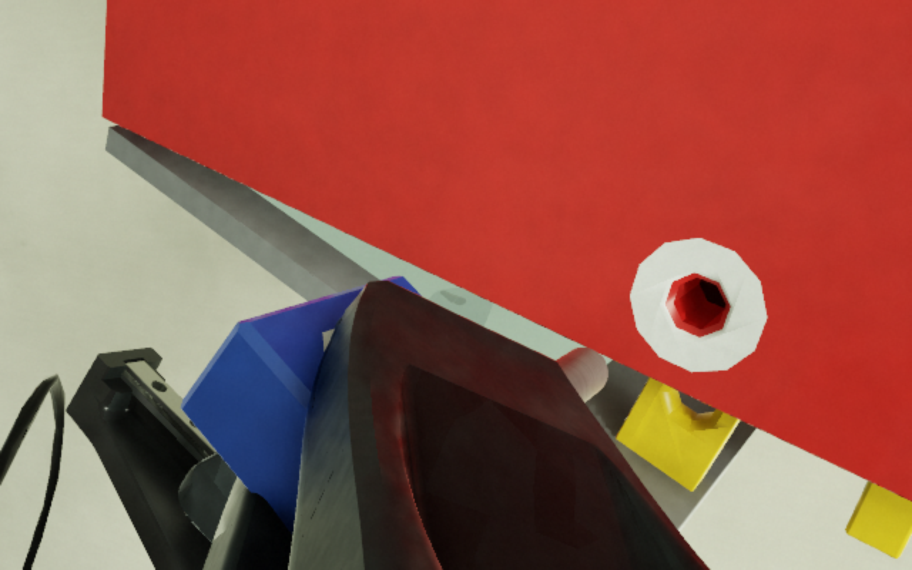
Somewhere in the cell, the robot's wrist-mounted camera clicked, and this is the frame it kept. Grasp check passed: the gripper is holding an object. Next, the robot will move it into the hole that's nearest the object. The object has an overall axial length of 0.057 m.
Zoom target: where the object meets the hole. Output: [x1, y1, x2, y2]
[510, 250, 750, 490]
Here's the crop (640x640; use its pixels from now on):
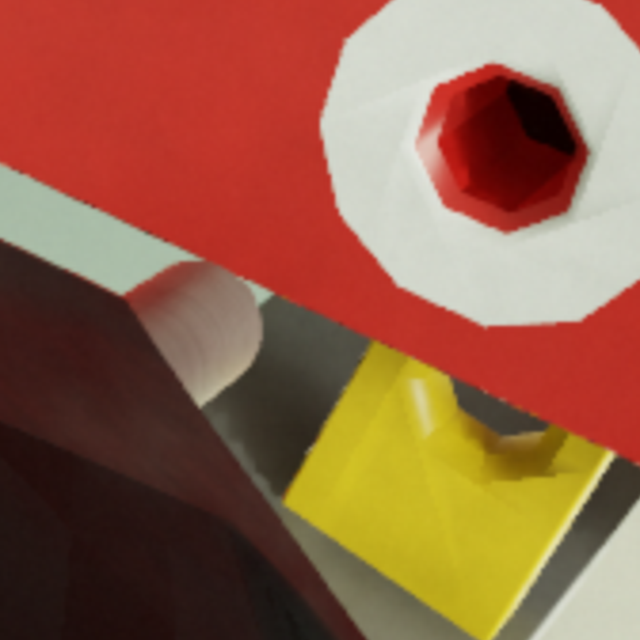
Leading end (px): (234, 298)
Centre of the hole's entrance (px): (496, 151)
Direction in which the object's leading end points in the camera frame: [0.46, -0.16, 0.87]
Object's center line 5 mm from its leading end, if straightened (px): (189, 332)
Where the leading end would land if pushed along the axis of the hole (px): (421, 160)
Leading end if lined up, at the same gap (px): (318, 291)
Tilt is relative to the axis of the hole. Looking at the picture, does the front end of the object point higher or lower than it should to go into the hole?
lower
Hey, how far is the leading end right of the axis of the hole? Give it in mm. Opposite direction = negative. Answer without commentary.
-4.2
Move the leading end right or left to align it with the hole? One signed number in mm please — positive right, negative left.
+4.2
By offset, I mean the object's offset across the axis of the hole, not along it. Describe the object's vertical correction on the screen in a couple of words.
Move it up
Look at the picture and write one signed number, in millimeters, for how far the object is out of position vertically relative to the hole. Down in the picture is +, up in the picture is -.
+1.3 mm
